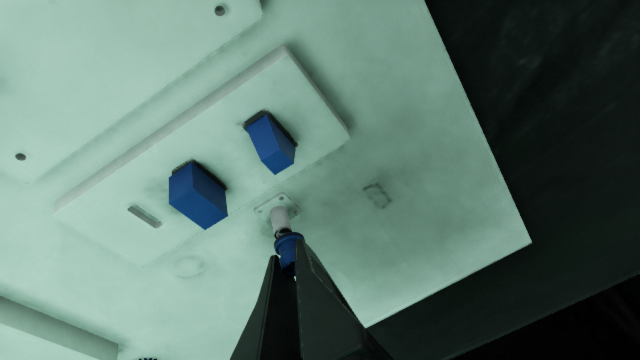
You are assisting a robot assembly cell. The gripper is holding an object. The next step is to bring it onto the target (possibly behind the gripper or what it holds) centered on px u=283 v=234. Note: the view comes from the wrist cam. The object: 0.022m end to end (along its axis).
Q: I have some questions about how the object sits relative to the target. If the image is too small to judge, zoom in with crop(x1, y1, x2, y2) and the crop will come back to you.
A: crop(230, 190, 330, 290)
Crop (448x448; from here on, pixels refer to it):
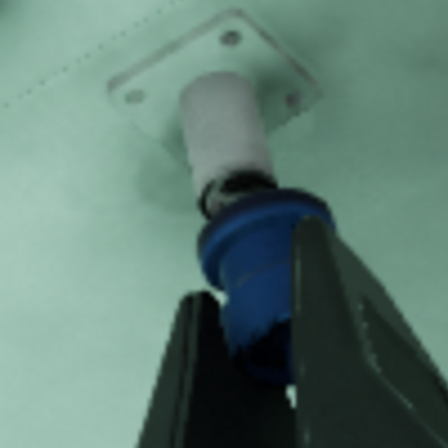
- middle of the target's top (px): (239, 201)
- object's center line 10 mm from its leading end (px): (287, 309)
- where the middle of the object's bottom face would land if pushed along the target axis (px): (258, 207)
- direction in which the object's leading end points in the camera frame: [-0.28, -0.70, 0.66]

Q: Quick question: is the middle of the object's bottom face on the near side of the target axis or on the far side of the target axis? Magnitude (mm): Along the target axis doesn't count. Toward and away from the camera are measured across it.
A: far side, 1.6 mm

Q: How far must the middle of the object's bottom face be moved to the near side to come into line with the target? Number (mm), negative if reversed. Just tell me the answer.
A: 1.6
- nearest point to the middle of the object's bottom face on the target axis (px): (244, 224)

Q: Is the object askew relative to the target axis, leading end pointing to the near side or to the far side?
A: near side

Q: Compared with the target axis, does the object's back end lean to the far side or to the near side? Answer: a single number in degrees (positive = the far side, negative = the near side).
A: 4

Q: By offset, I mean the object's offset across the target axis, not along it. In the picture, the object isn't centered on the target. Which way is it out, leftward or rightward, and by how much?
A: Rightward, 1.7 mm

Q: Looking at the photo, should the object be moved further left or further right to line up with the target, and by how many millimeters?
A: Further left, 1.7 mm
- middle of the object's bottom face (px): (263, 230)
